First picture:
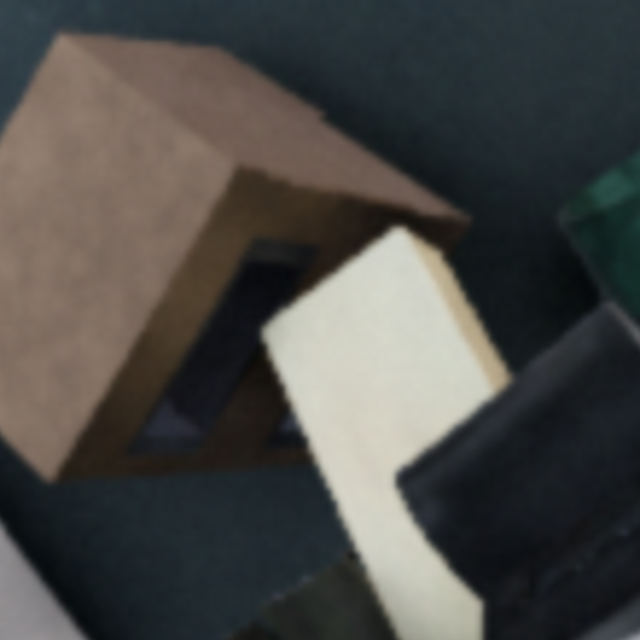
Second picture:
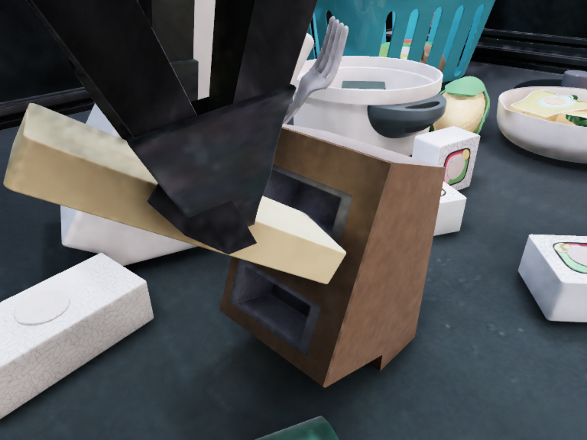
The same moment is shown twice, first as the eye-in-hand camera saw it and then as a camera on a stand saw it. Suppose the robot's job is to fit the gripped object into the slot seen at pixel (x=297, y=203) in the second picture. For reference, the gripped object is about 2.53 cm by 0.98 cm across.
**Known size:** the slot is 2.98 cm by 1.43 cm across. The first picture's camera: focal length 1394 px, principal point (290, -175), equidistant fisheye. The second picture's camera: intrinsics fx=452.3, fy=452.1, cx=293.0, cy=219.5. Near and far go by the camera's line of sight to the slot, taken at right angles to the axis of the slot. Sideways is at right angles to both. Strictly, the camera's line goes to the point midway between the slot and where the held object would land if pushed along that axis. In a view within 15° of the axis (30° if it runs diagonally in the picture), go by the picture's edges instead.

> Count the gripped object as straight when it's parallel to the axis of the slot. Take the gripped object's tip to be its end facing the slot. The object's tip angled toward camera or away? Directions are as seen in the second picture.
toward
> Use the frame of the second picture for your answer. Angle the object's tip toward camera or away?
away
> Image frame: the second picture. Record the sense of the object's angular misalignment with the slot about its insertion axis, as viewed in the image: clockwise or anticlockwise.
clockwise
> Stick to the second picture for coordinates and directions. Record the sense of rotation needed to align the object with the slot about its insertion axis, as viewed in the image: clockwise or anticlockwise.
anticlockwise
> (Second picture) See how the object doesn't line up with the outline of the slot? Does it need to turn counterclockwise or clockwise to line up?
counterclockwise
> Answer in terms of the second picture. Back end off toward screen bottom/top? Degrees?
Toward screen top, 21°
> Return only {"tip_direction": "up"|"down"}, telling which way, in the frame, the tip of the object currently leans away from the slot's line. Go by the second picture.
{"tip_direction": "down"}
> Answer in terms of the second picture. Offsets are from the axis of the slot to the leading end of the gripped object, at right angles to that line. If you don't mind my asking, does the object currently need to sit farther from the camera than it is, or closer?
farther
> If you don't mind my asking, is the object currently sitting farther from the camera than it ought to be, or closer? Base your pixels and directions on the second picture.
closer
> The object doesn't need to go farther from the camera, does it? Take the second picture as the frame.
Yes, it does.
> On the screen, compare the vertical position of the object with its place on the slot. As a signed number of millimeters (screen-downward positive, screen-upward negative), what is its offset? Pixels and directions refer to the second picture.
+13 mm
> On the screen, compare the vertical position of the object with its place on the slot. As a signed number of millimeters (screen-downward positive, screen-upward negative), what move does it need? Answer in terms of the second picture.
-13 mm
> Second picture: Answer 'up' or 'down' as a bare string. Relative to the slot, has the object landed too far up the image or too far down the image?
down
